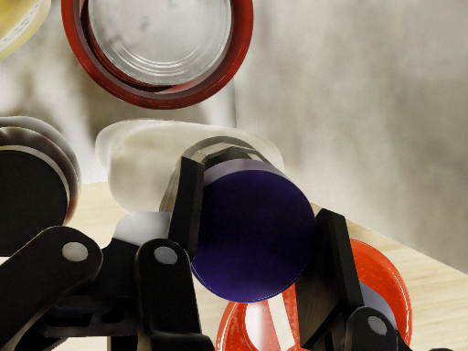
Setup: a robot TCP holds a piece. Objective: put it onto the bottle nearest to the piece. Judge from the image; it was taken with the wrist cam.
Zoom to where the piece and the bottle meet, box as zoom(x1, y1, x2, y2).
zoom(100, 90, 360, 350)
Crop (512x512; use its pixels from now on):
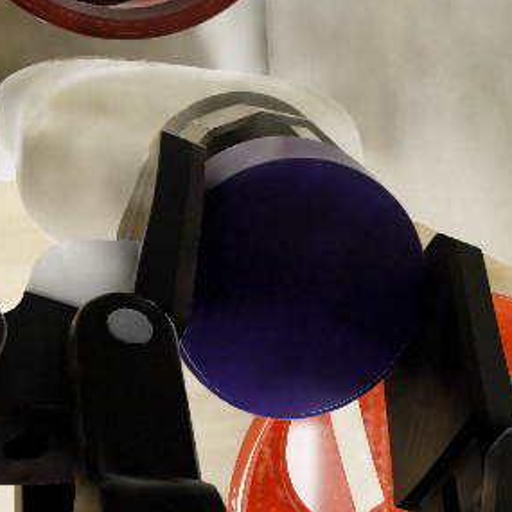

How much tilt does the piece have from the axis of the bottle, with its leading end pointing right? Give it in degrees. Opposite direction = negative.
+9

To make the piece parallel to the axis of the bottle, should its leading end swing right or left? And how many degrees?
Left, 9°

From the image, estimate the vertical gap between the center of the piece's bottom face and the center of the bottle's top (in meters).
0.011 m

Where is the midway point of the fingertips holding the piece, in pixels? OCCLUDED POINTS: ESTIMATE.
[298, 230]

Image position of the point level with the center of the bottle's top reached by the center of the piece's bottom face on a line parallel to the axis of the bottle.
[260, 245]

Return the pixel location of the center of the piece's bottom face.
[278, 259]

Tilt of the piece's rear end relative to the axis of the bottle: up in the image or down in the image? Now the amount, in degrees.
Down, 2°

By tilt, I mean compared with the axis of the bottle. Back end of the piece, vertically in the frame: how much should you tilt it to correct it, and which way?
2°, up

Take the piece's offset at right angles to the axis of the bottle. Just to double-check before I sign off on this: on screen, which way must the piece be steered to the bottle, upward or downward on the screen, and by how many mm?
Upward, 5 mm

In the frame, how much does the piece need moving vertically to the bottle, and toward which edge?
5 mm, toward the top edge

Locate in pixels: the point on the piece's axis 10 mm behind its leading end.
[289, 277]

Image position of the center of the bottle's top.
[265, 215]

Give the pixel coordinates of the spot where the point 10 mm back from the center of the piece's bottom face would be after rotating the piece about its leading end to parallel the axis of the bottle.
[298, 274]
